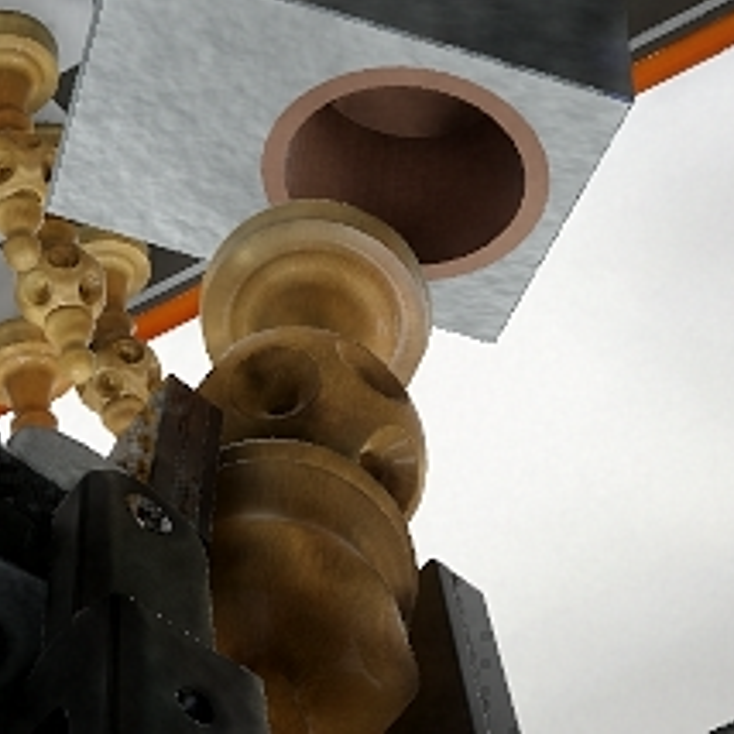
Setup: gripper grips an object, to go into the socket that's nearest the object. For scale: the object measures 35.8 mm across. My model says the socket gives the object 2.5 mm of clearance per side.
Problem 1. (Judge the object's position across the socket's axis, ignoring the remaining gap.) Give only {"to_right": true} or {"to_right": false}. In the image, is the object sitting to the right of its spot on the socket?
{"to_right": false}
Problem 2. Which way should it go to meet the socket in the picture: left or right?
Right
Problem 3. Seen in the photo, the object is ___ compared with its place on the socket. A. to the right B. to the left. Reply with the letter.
B
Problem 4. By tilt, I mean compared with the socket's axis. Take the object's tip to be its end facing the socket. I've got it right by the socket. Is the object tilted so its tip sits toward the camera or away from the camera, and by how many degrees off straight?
Tip away from the camera, 25°
